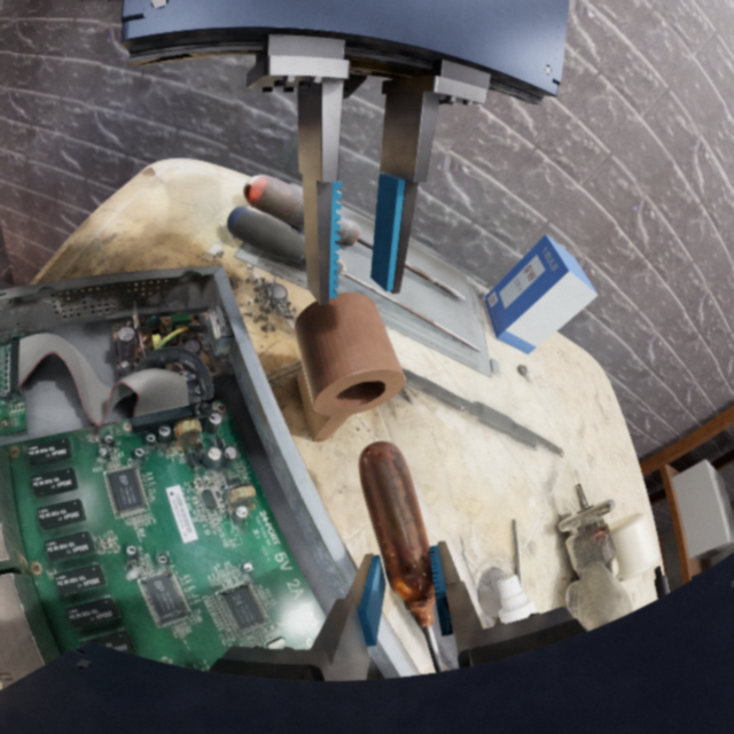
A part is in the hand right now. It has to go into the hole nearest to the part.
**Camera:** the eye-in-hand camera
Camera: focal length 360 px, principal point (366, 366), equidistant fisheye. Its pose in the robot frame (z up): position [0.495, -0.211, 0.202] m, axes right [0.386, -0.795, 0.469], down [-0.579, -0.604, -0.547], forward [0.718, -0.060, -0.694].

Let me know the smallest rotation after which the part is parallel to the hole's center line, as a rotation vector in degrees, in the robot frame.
[6, -6, 9]
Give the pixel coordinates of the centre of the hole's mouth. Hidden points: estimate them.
(360, 395)
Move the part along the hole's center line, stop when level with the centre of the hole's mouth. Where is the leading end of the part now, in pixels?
(360, 399)
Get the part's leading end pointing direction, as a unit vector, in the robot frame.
[0.80, 0.58, -0.14]
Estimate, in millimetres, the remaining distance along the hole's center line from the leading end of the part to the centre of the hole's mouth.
27.2 mm
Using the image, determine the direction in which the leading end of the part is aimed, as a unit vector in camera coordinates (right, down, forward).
[-0.22, -0.74, 0.64]
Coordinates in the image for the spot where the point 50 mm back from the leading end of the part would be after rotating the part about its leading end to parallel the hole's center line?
(407, 539)
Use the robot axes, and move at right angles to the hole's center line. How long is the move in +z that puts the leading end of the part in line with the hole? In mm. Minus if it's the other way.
4.5
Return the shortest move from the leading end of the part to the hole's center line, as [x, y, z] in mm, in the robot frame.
[-1.9, 1.9, 4.5]
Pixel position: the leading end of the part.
(375, 445)
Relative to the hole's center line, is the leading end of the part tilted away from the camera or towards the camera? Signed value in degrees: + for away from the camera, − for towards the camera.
12
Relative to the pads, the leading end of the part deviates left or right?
left
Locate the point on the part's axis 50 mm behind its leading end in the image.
(401, 539)
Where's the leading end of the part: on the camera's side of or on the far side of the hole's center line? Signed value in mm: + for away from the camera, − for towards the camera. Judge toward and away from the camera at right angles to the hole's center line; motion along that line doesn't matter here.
5.2
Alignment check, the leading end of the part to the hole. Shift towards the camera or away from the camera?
towards
